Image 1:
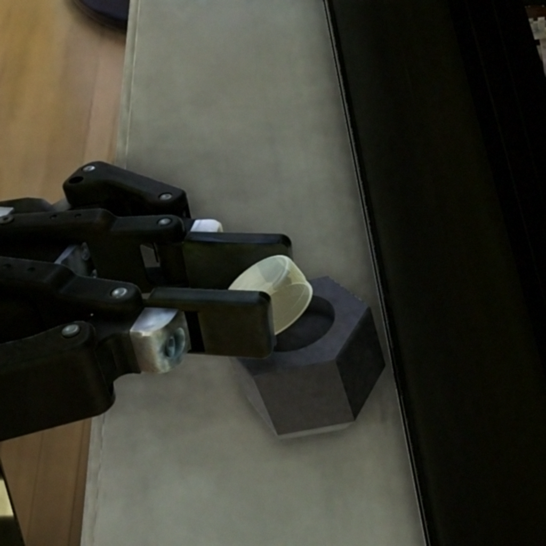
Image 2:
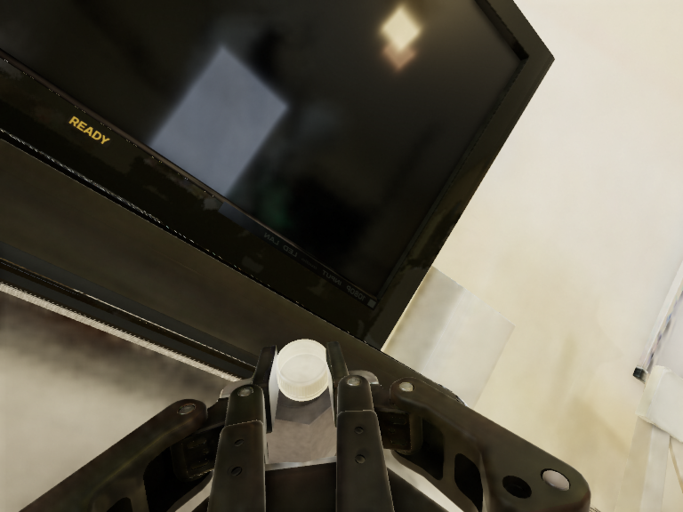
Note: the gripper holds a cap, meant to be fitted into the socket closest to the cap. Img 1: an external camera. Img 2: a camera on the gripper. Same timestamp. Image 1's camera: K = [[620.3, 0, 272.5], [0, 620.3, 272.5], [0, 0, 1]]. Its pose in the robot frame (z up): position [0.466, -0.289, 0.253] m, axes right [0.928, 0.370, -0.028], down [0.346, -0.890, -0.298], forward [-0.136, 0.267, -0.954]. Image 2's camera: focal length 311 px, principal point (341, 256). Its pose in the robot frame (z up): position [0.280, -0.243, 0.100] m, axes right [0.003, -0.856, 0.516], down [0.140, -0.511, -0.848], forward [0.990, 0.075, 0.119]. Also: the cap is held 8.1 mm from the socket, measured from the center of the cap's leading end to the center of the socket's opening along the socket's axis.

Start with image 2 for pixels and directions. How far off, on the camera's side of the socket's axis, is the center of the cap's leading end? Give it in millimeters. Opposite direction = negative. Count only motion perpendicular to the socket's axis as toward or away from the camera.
2
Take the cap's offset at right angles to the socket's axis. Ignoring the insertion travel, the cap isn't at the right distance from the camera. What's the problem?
It's too close to the camera.
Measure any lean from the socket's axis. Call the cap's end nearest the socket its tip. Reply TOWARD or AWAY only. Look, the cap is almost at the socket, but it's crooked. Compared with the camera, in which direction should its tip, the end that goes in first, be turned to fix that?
TOWARD
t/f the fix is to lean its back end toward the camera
false
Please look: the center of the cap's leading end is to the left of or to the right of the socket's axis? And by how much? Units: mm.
right, 3 mm
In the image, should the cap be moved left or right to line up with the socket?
Left
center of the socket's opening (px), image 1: (293, 321)
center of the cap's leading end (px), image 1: (277, 310)
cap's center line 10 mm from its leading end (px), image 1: (260, 288)
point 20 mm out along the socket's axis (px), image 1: (276, 274)
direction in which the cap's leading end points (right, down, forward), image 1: [0.56, 0.73, 0.40]
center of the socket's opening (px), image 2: (298, 385)
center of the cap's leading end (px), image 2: (304, 375)
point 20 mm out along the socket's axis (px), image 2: (296, 353)
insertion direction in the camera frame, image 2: [0.00, 0.94, 0.34]
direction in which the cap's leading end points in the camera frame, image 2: [-0.02, 0.79, 0.61]
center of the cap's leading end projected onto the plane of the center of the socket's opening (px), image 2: (304, 388)
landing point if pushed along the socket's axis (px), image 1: (284, 329)
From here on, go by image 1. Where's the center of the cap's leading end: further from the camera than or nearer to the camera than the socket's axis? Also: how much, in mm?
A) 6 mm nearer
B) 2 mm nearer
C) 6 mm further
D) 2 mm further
B
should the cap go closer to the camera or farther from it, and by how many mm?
farther from the camera, 2 mm
